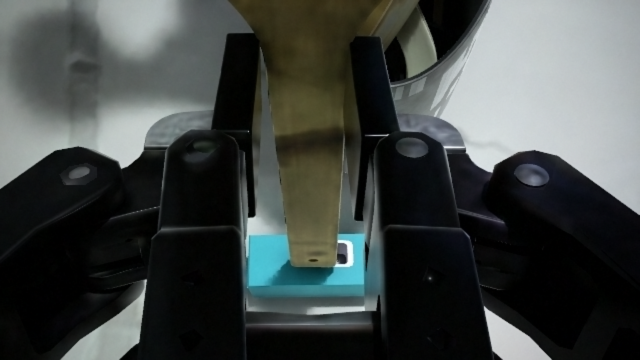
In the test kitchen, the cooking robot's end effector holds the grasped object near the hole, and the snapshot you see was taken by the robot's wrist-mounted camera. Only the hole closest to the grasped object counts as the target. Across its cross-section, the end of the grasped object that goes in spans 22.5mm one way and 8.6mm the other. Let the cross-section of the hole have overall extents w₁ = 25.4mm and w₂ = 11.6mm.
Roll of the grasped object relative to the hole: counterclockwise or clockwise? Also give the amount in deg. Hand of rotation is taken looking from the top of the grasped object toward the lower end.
1° clockwise
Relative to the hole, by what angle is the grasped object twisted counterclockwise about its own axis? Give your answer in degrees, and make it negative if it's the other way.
-1
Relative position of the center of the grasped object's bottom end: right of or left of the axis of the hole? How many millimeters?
4.5 mm left
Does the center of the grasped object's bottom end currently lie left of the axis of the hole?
yes
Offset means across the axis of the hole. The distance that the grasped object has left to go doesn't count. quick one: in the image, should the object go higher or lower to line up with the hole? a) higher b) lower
a
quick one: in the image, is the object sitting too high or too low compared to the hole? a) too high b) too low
b
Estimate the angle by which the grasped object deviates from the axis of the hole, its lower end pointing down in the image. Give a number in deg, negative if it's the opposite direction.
+1
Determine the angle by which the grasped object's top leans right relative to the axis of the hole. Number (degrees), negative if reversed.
+1
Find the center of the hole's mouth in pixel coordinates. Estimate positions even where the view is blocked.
[322, 253]
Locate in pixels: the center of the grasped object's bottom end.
[313, 259]
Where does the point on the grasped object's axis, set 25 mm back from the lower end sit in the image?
[313, 245]
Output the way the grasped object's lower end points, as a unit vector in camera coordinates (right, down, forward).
[0.00, 0.38, 0.93]
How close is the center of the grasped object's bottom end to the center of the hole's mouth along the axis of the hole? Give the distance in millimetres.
Can't tell exactly when looking along the axis: roughly 0 to 13 mm. A look from the side would help.
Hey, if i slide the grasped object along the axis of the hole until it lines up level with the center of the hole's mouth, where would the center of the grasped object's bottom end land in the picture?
[313, 261]
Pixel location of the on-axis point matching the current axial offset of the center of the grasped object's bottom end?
[322, 252]
